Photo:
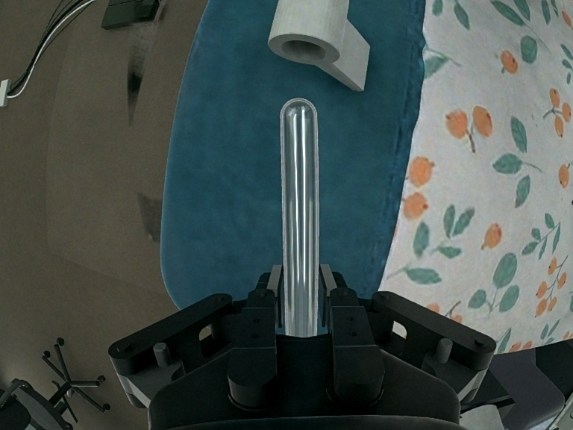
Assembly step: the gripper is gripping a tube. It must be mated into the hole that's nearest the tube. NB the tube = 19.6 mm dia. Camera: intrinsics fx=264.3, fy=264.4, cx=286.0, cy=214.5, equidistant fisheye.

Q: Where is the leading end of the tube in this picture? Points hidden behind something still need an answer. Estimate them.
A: (298, 98)

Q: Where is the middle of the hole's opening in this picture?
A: (303, 50)

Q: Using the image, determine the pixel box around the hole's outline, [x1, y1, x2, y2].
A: [281, 40, 326, 60]

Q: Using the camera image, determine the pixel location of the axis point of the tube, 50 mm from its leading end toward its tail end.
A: (300, 190)

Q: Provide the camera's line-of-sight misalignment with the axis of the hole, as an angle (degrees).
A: 66°

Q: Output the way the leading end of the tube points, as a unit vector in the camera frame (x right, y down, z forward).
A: [-0.02, -0.99, -0.17]

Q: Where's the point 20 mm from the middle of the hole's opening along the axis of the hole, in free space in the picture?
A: (296, 84)

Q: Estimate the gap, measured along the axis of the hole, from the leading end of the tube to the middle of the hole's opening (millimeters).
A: 26 mm

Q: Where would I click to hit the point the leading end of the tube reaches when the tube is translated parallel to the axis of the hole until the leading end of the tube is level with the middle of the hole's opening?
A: (306, 56)

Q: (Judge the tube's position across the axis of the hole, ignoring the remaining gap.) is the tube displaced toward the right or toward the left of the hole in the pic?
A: toward the right

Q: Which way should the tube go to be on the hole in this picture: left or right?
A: left

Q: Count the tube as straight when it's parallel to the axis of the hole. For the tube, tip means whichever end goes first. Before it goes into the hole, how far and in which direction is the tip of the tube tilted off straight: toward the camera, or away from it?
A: 2° away from the camera

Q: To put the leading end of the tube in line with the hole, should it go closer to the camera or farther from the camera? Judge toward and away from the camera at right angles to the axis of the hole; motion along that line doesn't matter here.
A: Closer

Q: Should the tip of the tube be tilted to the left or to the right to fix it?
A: The tip should be tilted to the right.

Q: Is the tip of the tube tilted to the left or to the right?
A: The tip is tilted to the left.
